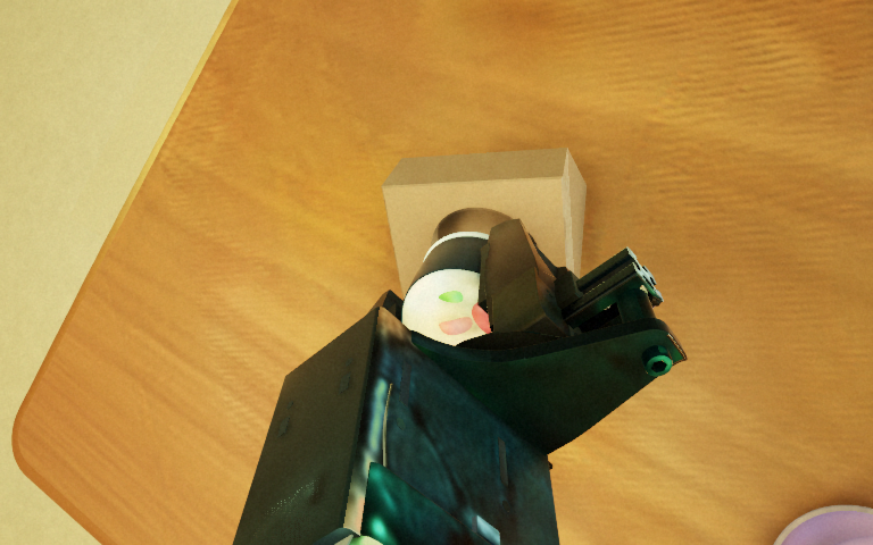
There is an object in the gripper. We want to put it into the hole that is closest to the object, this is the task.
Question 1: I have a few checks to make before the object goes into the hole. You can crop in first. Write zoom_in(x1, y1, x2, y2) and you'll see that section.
zoom_in(410, 130, 660, 380)
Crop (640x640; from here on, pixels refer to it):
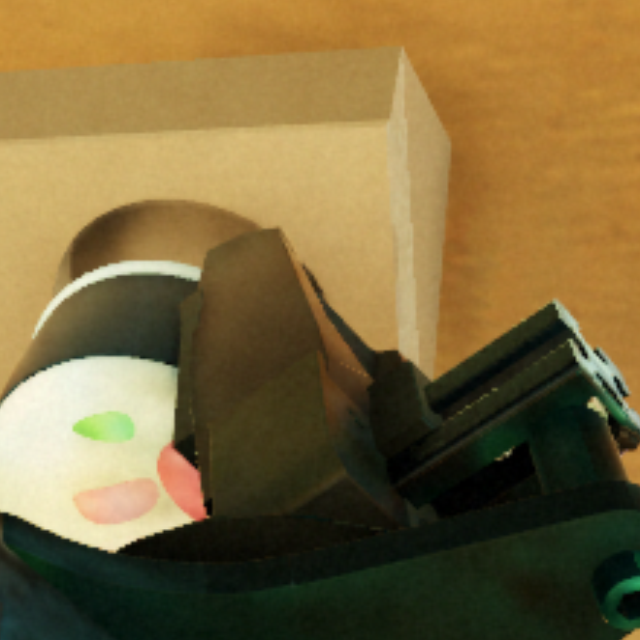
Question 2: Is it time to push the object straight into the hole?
Not yet. Tilt the object's tail end 5° away from the camera, pivoting on its leading end. Then guide it straight in.
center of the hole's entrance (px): (190, 328)
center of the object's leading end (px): (170, 388)
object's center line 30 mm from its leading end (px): (134, 517)
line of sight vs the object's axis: 27°
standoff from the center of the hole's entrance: 14.2 mm
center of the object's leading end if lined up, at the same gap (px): (171, 386)
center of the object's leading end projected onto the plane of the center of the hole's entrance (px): (189, 330)
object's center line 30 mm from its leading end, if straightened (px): (121, 537)
